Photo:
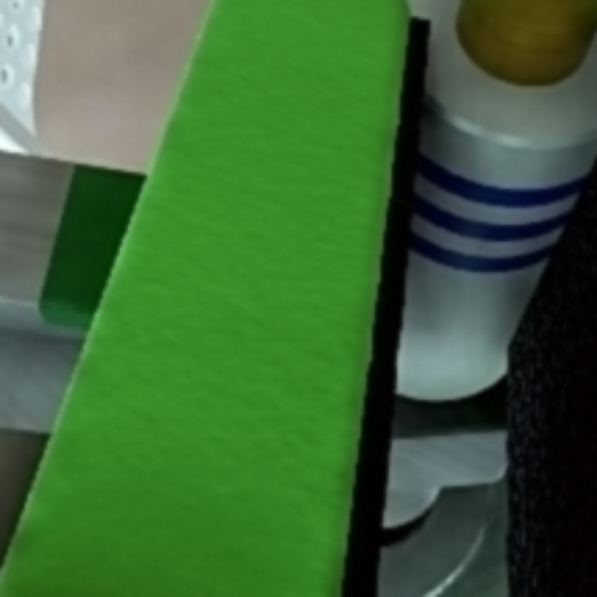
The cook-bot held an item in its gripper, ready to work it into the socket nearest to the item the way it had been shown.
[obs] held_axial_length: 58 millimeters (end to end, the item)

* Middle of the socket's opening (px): (365, 481)
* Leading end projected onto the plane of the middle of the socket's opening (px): (371, 479)
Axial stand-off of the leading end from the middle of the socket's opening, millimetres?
Hard to tell from nearly end-on: probably 1 to 13 mm. A side view would settle it.
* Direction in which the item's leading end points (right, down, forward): [-0.19, 0.55, 0.82]
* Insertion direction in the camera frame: [-0.15, 0.40, 0.90]
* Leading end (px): (377, 464)
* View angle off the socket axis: 12°
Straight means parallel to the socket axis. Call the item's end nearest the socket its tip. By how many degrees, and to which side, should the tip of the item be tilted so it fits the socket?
3° to the right
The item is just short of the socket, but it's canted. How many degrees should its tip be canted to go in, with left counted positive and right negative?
-3°
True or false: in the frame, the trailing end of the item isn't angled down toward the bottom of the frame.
True
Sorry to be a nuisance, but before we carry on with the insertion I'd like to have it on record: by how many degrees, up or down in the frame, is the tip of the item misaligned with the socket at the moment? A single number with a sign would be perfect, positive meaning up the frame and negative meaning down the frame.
-10°
